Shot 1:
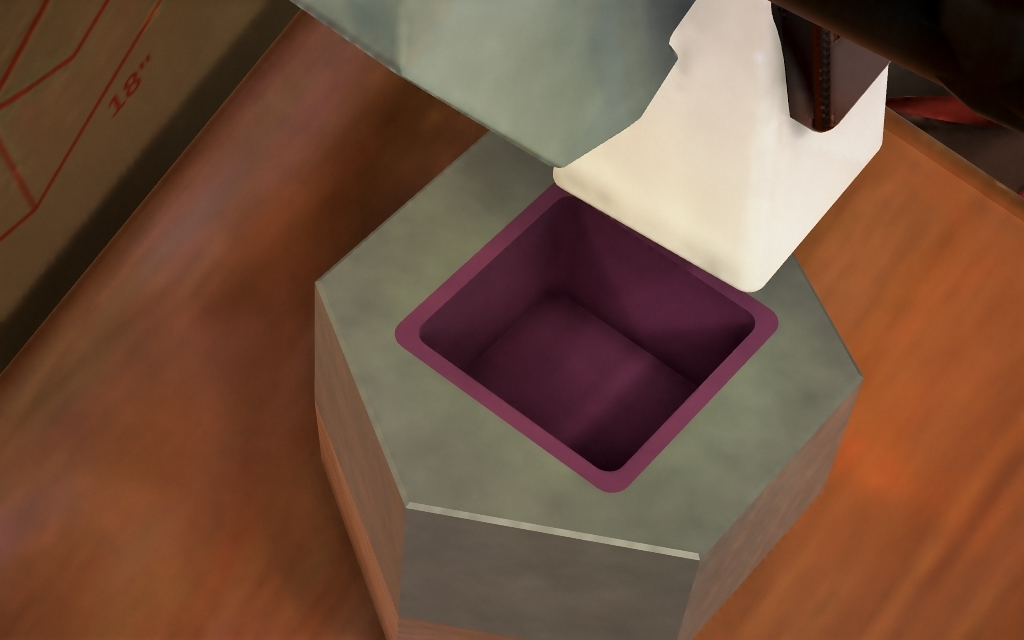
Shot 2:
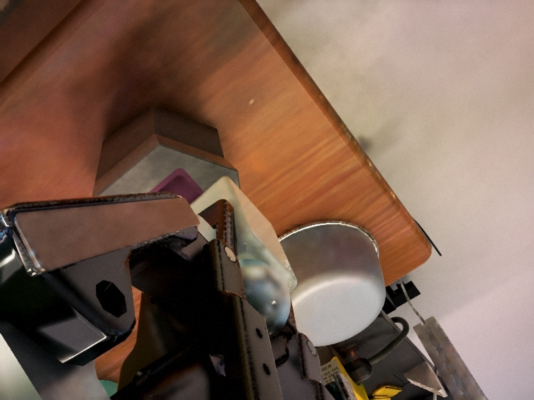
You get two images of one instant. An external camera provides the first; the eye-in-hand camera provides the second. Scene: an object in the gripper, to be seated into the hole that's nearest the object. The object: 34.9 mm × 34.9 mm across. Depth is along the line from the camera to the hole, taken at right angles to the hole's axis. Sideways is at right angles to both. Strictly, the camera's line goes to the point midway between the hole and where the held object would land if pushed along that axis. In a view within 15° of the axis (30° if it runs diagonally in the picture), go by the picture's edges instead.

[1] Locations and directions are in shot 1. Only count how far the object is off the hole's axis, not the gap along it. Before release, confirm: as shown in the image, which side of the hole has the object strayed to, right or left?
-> Right
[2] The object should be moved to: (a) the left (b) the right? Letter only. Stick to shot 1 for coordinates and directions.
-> a
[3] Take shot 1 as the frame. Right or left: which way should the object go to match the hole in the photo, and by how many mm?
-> Left, 14 mm
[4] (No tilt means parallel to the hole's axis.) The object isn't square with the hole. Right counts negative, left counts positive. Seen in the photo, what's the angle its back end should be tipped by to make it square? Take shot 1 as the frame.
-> -5°
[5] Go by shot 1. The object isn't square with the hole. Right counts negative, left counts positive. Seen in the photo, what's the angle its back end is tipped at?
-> 5°
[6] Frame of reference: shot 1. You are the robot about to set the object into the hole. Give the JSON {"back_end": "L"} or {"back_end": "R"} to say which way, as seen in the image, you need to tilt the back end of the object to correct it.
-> {"back_end": "R"}
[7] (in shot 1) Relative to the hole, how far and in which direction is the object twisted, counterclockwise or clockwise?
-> It's twisted 2° counterclockwise.
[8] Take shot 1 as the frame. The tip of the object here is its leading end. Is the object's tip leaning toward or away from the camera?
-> It's leaning away from the camera.
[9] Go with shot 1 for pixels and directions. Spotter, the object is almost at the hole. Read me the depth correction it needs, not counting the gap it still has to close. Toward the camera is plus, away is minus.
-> +14 mm
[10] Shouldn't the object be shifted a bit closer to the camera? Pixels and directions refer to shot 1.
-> Yes
